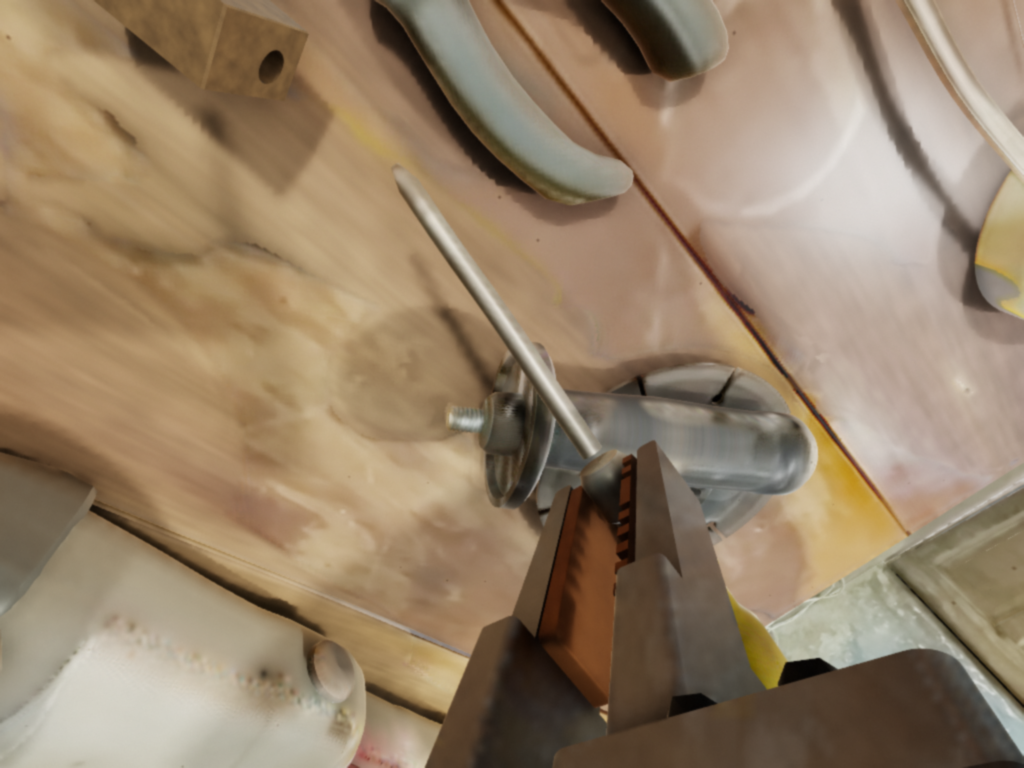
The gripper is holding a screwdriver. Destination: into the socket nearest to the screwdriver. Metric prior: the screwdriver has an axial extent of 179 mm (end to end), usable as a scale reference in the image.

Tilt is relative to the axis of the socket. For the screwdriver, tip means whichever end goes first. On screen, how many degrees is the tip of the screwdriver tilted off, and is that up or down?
16°, up
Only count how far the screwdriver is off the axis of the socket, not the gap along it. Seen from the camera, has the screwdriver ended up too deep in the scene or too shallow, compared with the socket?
Too shallow
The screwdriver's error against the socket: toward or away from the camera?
Toward
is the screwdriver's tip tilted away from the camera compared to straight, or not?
yes
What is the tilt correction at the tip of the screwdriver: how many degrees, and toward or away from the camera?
4° toward the camera
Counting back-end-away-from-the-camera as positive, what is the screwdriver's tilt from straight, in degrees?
-4 degrees
